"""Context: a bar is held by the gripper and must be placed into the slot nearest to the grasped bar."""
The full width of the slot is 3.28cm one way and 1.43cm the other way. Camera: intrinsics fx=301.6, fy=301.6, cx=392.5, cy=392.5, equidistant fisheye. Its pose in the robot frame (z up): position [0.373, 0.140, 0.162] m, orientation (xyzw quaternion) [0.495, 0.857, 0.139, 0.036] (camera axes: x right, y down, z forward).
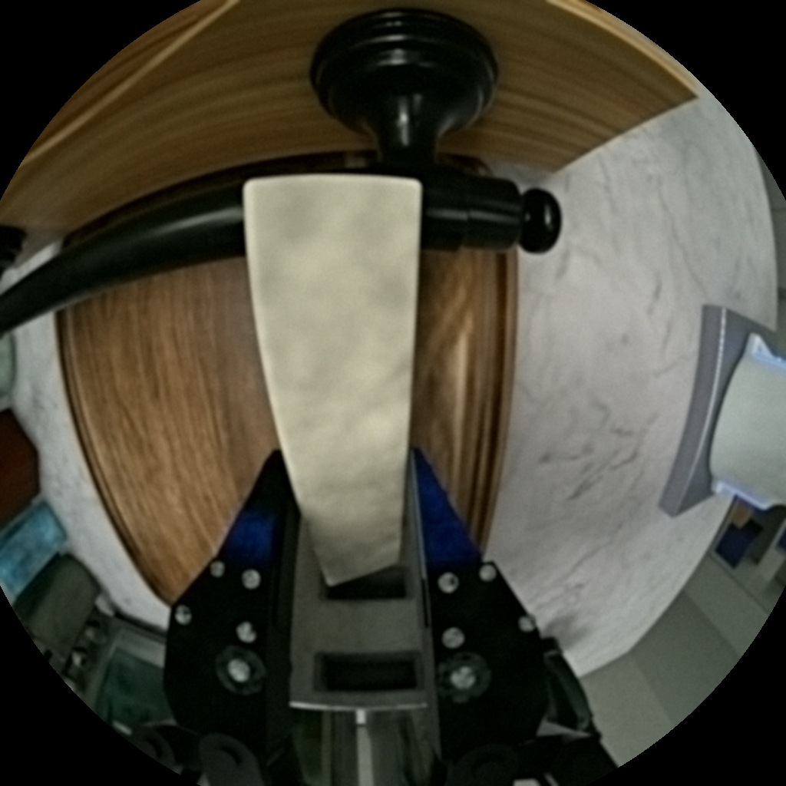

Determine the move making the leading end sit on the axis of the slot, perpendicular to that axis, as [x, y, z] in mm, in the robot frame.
[0.2, 2.1, 6.1]

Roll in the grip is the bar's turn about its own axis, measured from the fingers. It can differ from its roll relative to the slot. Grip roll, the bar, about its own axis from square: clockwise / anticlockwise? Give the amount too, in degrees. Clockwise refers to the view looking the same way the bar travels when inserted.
Anticlockwise, 22°

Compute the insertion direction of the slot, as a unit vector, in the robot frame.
[0.84, 0.50, -0.20]

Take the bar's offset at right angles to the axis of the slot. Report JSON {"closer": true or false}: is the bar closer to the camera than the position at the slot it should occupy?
{"closer": false}

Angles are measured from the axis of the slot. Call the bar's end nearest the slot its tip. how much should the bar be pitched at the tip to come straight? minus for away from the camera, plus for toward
+4°

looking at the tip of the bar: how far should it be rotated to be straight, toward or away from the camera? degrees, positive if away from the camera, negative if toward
-4°

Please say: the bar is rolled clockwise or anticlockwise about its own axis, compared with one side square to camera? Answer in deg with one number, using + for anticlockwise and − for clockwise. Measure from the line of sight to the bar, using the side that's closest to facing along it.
14

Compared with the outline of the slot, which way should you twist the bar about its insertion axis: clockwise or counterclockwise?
Twist it clockwise.

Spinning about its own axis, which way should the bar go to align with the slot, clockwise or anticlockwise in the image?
It should go clockwise.

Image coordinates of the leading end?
(360, 563)

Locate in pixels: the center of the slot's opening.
(365, 584)

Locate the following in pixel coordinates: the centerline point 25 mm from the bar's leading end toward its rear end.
(355, 532)

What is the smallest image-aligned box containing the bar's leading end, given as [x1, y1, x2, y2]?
[320, 541, 400, 587]

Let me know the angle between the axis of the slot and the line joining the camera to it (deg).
26°

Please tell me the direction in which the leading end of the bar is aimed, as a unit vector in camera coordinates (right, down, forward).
[-0.02, 0.85, 0.52]

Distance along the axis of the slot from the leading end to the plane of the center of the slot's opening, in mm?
7.1 mm

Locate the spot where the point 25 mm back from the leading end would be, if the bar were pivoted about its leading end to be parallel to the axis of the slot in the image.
(354, 528)

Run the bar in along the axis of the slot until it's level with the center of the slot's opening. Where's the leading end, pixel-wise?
(361, 572)

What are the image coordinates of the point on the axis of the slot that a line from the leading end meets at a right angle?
(364, 576)

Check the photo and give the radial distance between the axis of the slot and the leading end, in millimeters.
6.4 mm
